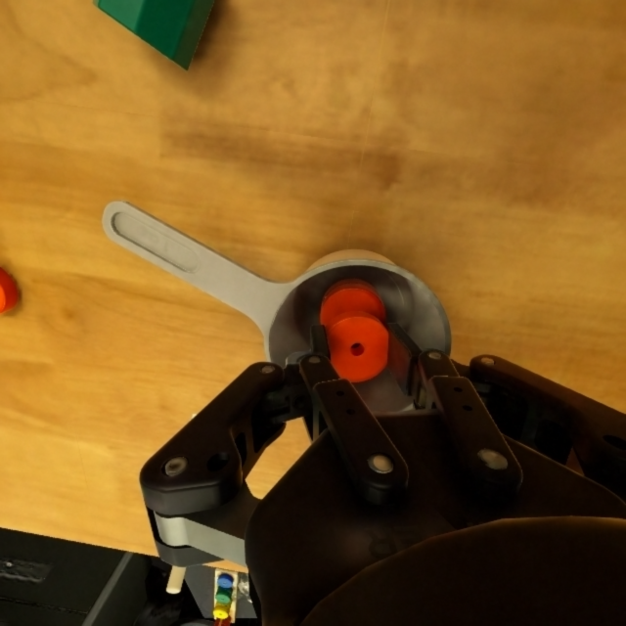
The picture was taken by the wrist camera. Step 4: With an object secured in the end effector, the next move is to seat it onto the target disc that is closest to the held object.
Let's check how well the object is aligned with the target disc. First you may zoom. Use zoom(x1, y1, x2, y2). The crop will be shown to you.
zoom(250, 260, 430, 440)
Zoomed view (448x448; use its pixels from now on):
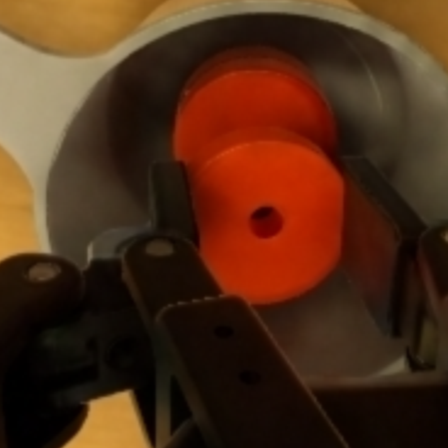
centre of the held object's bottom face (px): [256, 206]
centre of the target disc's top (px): [254, 146]
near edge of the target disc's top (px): [249, 68]
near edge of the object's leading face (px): [250, 125]
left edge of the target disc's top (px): [172, 151]
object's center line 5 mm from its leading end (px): [260, 215]
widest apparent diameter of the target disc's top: 165 px
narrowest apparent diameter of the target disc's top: 150 px
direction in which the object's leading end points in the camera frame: [-0.05, -0.30, 0.95]
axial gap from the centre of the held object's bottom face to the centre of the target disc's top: 11.8 mm
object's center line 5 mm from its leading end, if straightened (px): [256, 217]
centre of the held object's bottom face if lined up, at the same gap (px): [255, 168]
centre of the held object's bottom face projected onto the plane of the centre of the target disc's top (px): [254, 183]
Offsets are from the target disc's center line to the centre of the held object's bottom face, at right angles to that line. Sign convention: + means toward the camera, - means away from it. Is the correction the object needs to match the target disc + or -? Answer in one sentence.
The correction is +.
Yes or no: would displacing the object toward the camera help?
Yes
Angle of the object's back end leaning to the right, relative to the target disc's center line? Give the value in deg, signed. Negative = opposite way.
8.7
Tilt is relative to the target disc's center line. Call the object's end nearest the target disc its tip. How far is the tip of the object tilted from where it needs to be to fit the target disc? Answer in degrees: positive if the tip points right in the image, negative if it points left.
-8.7°
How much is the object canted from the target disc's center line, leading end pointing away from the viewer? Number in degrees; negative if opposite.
3.9
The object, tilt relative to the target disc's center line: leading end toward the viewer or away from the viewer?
away
